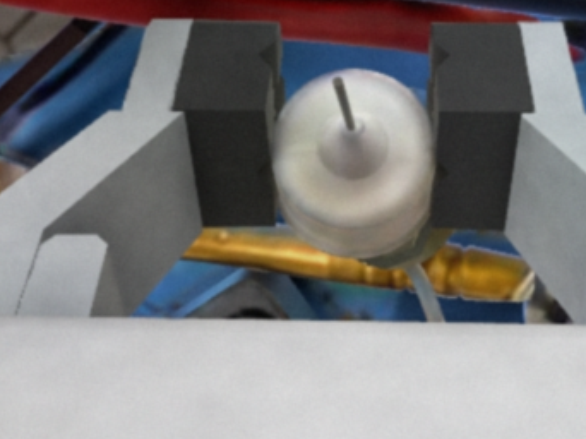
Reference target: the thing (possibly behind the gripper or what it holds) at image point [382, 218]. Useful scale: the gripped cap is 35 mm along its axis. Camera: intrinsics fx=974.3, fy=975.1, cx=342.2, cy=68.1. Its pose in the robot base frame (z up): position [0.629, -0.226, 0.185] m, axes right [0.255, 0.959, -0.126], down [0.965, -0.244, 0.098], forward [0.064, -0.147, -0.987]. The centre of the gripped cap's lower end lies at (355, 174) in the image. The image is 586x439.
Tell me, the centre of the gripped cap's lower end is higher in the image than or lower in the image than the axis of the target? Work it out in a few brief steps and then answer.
Leading end at (355, 174), target at (382, 218)
Gap along the axis ≈ 14.0 mm
Pushed straight on, it lands at (367, 152)
Its miss has a component of 65.9 px toward the top of the picture
Scale that way ≈ 7.48 px/mm
Offset = 65.9 / 7.48 = 8.8 mm
Answer: Higher
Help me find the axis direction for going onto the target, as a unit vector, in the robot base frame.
[0.00, 0.00, -1.00]
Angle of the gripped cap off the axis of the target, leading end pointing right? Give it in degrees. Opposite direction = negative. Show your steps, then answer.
Leading end at (355, 174)
30 mm back along its center line: (348, 91)
If it were straight, that would be at (316, 245)
The difference has a component of 27.8 px right
At about 11.35 px/mm, that's 27.8 / 11.35 = 2.4 mm
Its rear end leans asin(2.4 / 30) = 5° that way, so its leading end points left
Answer: -5
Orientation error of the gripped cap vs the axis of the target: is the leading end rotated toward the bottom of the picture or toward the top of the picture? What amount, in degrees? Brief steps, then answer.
Leading end at (355, 174)
30 mm back along its center line: (348, 91)
If it were straight, that would be at (316, 245)
The difference has a component of 147.8 px toward the top of the picture
At about 11.29 px/mm, that's 147.8 / 11.29 = 13.1 mm
Its rear end leans asin(13.1 / 30) = 26° that way, so its leading end points toward the bottom of the picture
Answer: 26° down
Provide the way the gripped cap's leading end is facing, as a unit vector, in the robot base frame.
[0.40, -0.19, -0.90]
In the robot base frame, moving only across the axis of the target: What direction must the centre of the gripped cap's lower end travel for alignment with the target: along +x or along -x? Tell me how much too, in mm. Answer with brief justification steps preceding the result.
Move right ≈ 2.0 mm, along [0.26, 0.97, 0.00]
Move toward the bottom of the picture ≈ 8.8 mm, along [0.97, -0.26, 0.00]
x: 2.0 × 0.26 + 8.8 × 0.97 = 9.1 mm
Answer: 9.1 mm +x
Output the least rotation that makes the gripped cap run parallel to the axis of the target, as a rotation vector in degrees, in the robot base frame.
[11, 24, 0]
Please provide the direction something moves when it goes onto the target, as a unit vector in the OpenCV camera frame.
[0.13, -0.10, 0.99]
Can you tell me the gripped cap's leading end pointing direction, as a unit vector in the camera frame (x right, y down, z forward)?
[0.03, 0.35, 0.94]
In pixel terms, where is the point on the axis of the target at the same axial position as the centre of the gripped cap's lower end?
(372, 248)
